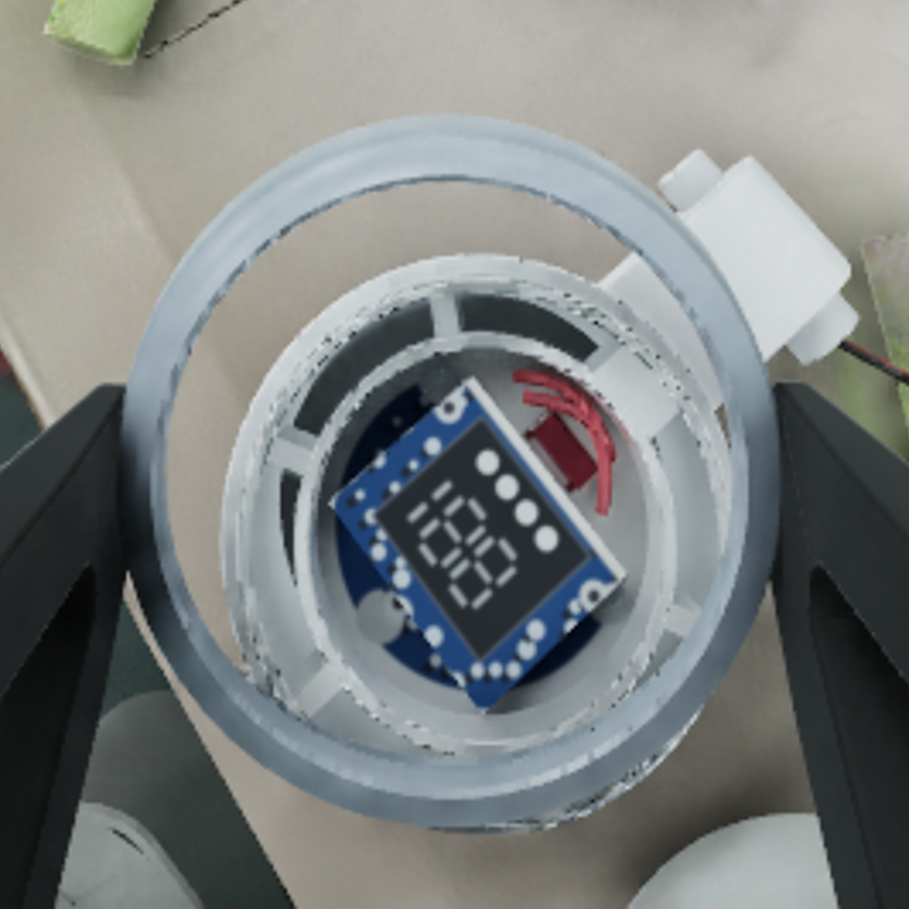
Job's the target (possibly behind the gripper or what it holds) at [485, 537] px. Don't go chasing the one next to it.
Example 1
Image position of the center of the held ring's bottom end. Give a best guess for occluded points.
[447, 435]
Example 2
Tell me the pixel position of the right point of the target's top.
[734, 537]
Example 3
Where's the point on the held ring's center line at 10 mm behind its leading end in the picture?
[448, 472]
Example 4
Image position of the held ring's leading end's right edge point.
[766, 436]
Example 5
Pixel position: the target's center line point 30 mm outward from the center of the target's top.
[505, 595]
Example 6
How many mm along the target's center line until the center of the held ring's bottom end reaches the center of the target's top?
Unclear from nearly end-on: probably 4 to 19 mm. A side view would help.
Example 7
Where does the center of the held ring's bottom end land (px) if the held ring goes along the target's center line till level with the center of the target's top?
[444, 423]
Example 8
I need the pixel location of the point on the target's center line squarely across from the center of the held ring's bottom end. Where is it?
[495, 565]
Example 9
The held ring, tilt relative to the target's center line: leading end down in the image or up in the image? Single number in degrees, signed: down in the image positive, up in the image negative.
-13
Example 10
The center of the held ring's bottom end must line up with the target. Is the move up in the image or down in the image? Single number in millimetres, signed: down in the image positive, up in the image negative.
10.9
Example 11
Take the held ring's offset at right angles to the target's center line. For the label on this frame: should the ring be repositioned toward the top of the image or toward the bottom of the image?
Bottom
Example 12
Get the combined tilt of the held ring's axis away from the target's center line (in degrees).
13°
